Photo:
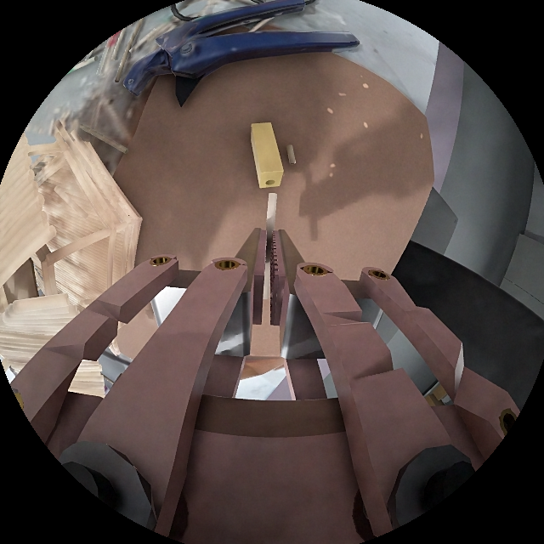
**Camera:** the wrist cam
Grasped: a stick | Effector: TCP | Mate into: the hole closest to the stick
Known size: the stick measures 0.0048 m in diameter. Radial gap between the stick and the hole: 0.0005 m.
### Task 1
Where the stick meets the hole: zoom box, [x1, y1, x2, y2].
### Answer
[240, 160, 340, 260]
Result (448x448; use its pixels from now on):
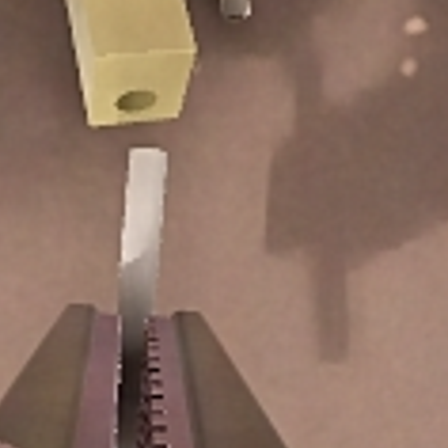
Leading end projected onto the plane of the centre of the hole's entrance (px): (137, 101)
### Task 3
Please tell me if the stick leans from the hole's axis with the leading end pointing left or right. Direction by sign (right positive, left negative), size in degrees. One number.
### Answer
15.3
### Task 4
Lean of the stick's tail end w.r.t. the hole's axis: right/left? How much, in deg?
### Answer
15.3° left
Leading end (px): (148, 152)
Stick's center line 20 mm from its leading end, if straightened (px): (176, 293)
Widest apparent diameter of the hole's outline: 43 px
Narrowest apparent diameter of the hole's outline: 21 px
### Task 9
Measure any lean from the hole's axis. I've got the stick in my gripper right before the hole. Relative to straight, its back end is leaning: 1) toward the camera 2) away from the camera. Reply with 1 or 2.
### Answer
2
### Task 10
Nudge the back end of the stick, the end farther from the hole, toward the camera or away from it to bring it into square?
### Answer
Toward the camera
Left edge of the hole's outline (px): (115, 105)
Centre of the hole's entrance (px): (136, 101)
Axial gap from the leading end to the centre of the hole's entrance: 8.1 mm
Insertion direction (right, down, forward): [-0.17, -0.98, 0.08]
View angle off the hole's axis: 59.8°
